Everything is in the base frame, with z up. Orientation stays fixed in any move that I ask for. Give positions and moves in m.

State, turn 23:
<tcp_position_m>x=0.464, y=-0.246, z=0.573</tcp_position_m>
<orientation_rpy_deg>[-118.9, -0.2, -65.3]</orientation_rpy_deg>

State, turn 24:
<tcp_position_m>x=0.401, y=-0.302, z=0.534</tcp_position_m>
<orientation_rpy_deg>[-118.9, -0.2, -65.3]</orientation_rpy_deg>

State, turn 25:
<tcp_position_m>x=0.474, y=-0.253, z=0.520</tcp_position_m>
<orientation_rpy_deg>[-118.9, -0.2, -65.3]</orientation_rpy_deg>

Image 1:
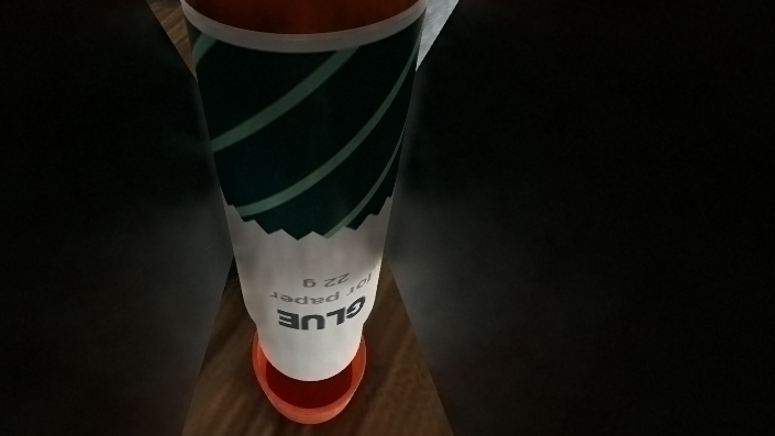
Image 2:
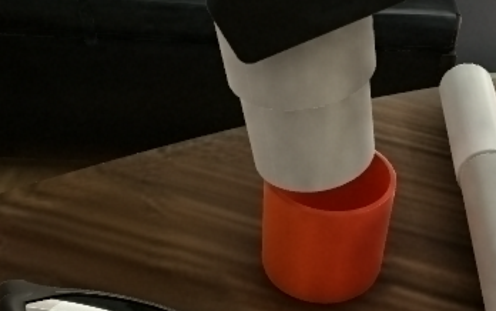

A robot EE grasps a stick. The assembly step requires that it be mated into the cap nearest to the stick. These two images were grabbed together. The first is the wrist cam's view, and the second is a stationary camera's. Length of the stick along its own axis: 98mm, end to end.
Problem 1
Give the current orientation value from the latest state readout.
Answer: [-118.9, -0.2, -65.3]
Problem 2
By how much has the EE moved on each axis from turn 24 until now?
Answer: x=0.073, y=0.049, z=-0.014
